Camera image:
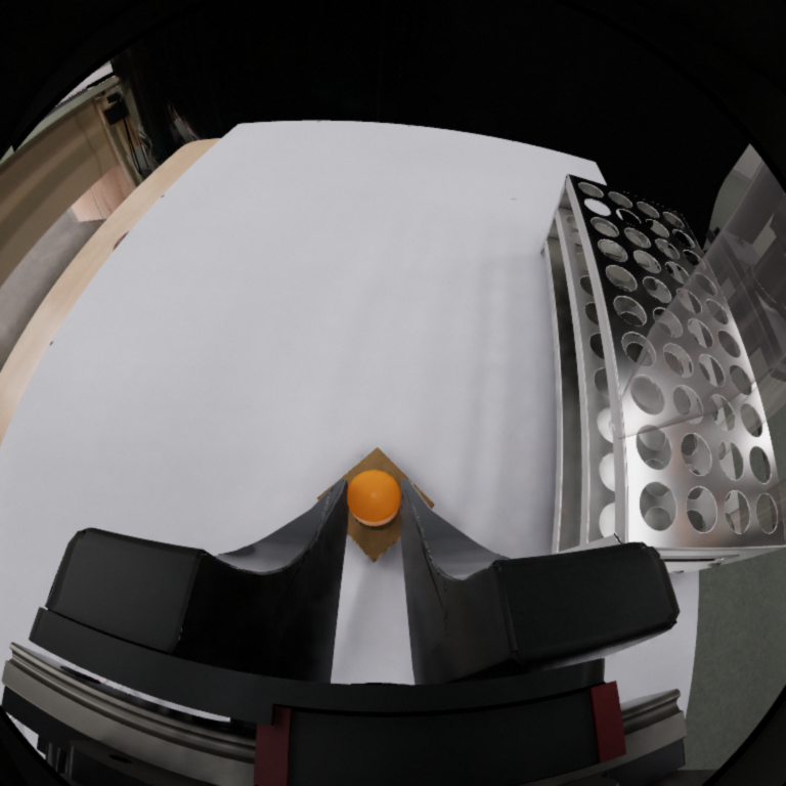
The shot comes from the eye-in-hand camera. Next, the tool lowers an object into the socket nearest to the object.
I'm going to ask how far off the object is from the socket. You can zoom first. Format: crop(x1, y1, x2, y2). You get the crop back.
crop(310, 450, 420, 560)
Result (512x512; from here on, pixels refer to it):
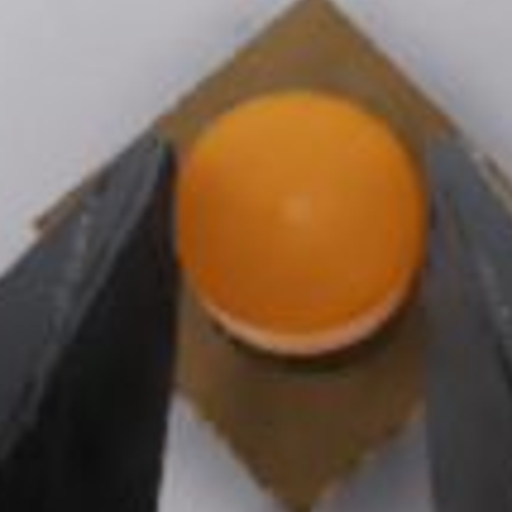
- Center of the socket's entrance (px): [311, 261]
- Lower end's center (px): [299, 236]
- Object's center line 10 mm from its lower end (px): [295, 211]
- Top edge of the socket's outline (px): [313, 150]
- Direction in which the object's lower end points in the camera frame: [-0.01, 0.47, 0.88]

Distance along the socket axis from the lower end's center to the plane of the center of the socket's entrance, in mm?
Can't tell exactly from nearly end-on: probably 8 to 27 mm. A look from the side would help.
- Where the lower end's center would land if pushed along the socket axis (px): [302, 283]
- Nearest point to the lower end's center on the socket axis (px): [309, 212]

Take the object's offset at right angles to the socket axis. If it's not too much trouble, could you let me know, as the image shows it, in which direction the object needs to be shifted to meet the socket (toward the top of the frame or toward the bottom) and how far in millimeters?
Toward the top of the frame, 2.2 mm

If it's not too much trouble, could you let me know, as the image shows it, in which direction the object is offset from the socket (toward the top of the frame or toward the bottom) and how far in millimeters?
Toward the bottom of the frame, 2.2 mm

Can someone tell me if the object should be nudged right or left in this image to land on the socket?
It should be nudged right.

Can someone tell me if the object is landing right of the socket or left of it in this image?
It's landing left of it.
